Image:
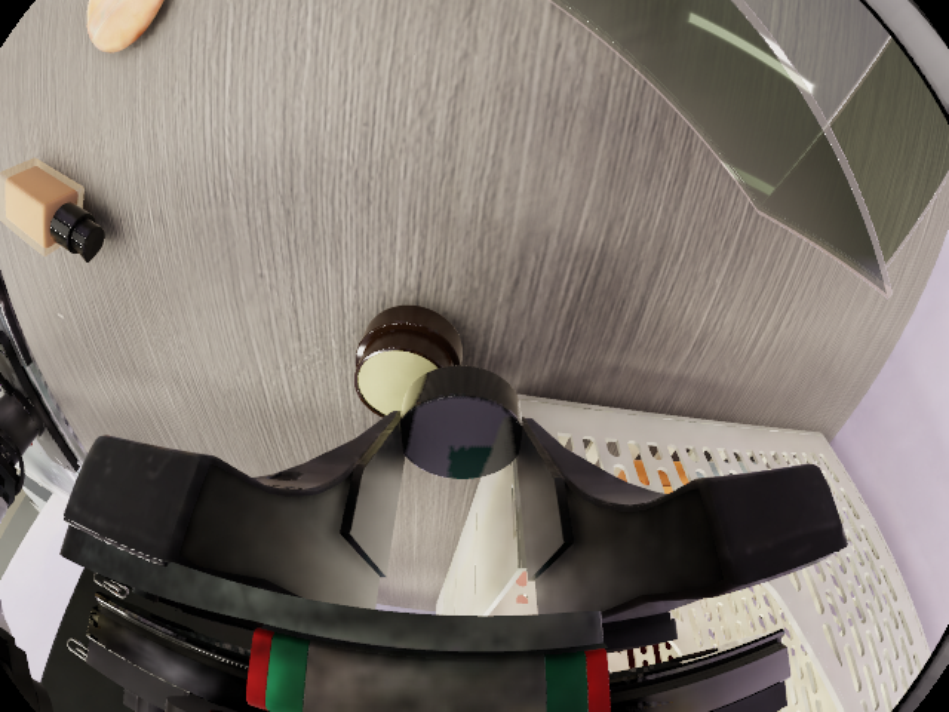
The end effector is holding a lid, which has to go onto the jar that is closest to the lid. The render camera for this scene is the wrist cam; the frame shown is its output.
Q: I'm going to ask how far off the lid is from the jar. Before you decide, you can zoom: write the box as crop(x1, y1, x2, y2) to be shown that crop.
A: crop(250, 200, 610, 560)
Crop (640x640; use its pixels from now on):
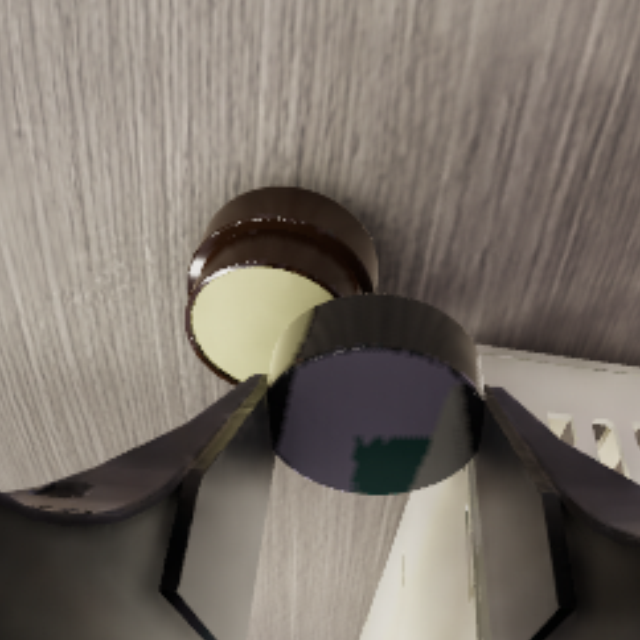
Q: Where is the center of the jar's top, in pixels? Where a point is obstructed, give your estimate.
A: (269, 335)
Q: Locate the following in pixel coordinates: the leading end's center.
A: (376, 375)
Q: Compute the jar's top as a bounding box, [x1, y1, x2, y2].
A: [183, 262, 358, 397]
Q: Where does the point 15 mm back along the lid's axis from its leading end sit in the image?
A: (373, 428)
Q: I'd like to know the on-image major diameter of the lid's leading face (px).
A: 210 px
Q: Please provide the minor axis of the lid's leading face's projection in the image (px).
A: 149 px
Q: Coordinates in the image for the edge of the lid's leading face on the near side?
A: (395, 294)
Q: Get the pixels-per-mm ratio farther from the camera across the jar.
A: 3.3
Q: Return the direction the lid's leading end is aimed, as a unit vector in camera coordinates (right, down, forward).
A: [0.00, -0.59, 0.81]
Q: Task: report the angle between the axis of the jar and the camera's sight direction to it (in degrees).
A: 42.0°
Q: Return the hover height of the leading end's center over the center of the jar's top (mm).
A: 9 mm
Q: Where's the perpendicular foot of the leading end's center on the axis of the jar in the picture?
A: (263, 361)
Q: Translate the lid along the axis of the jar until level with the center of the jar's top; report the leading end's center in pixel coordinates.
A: (377, 349)
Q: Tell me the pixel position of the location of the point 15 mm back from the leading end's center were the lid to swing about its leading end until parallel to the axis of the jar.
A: (372, 427)
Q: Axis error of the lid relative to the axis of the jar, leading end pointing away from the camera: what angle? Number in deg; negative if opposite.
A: -0.6
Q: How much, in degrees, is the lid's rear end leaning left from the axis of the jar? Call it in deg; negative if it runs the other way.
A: -1.1
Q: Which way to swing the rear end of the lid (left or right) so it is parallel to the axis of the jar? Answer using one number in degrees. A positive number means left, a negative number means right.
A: 1.1
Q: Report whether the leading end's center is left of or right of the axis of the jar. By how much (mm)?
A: Right, 24 mm
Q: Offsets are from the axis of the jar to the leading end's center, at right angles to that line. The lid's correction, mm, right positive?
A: -24 mm
